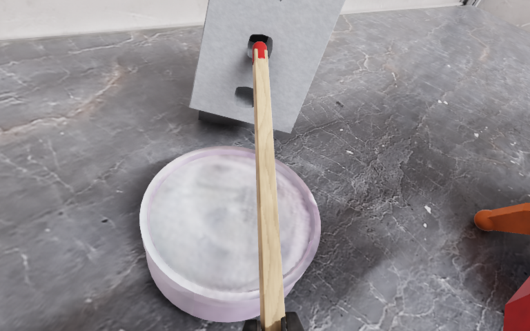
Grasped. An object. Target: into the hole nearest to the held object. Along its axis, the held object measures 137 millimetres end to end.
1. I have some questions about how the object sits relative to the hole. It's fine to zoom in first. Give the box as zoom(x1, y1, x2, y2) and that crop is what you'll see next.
zoom(200, 0, 300, 100)
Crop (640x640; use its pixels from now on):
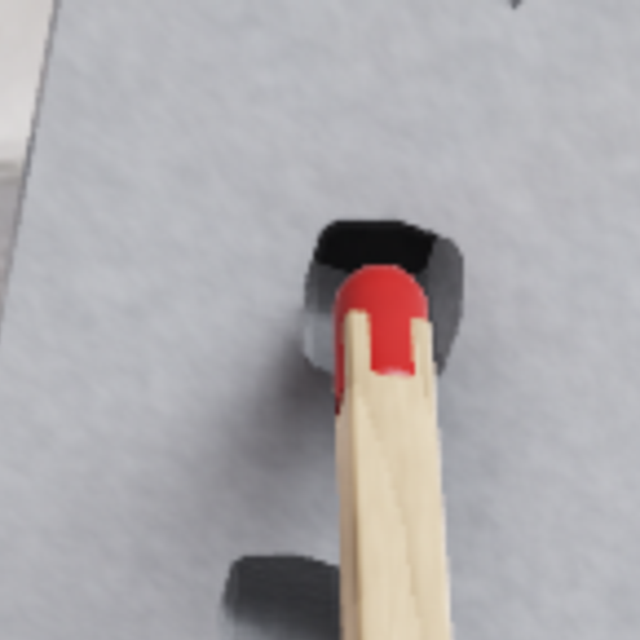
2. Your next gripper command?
Tilt the object's rear end 24° up in the image, pivoting on its leading end. Move the object 1.9 mm down in the image. Then push it straight in.
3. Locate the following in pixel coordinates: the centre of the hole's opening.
[382, 304]
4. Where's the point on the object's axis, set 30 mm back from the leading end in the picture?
[392, 575]
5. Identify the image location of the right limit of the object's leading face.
[417, 283]
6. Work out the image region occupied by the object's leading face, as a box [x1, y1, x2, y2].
[340, 251, 416, 315]
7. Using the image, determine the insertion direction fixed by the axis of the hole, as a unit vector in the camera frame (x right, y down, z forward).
[-0.04, -0.59, 0.81]
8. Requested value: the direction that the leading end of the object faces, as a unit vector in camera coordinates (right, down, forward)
[-0.04, -0.87, 0.50]
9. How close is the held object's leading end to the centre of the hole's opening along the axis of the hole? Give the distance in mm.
1.5 mm
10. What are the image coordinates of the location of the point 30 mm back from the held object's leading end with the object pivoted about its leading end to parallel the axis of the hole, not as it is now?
[388, 409]
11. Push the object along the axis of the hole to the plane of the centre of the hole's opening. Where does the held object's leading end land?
[378, 278]
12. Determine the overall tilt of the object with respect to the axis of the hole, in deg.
24°
